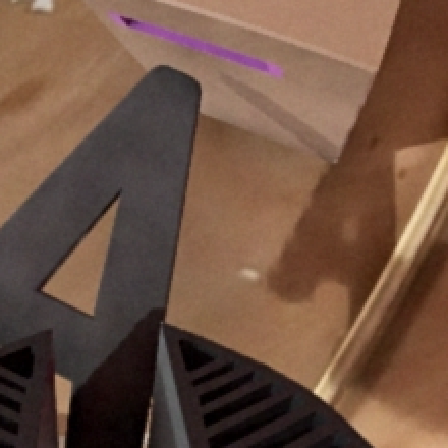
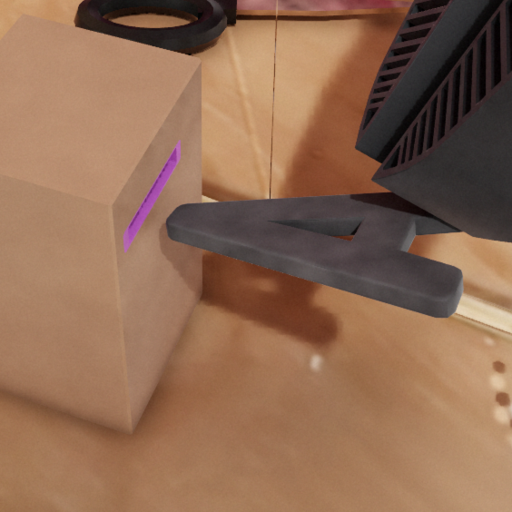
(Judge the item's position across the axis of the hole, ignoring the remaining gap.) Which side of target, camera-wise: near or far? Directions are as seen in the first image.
Far.

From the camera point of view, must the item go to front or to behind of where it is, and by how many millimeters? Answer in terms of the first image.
To front, 4.7 mm

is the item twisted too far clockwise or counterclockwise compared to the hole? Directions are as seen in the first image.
clockwise

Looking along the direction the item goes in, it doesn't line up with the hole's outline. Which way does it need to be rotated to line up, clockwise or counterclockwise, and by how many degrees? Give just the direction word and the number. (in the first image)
counterclockwise 15

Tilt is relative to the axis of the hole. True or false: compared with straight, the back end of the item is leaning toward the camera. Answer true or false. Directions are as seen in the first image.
true

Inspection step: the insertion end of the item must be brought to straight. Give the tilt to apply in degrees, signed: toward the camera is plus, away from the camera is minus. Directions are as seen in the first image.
14°

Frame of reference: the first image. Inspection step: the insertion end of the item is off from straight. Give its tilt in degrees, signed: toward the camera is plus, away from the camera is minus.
-14°

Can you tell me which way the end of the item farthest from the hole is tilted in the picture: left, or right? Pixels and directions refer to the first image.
Left

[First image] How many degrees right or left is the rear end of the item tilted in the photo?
4° left.
